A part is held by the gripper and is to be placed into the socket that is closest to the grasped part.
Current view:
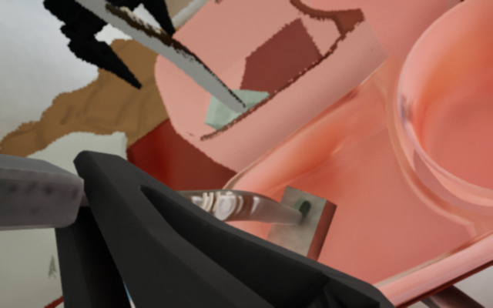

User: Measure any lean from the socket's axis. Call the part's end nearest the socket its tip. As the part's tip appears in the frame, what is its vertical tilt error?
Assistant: Tip tilted up
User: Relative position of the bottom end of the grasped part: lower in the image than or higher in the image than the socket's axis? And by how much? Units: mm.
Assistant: 6.2 mm lower
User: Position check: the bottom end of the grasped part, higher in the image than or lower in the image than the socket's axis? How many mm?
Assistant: 6.2 mm lower
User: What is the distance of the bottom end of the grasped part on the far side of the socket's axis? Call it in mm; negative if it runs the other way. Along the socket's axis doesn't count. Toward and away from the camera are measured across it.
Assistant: 1.1
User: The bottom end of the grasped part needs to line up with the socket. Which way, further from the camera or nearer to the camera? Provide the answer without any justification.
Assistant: nearer
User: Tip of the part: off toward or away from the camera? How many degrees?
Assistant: Away, 3°
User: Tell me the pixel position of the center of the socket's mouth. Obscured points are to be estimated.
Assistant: x=301, y=207
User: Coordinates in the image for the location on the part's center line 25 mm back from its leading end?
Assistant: x=282, y=216
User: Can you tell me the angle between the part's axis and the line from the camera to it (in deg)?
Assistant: 16
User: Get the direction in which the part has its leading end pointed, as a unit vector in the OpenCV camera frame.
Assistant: [0.39, 0.17, 0.91]
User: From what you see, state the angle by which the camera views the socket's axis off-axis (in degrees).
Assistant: 18
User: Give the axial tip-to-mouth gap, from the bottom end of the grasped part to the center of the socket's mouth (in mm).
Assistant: 1.2
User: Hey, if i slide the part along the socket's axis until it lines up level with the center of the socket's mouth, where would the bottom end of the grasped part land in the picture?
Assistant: x=296, y=217
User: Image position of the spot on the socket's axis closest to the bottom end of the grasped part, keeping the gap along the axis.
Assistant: x=301, y=207
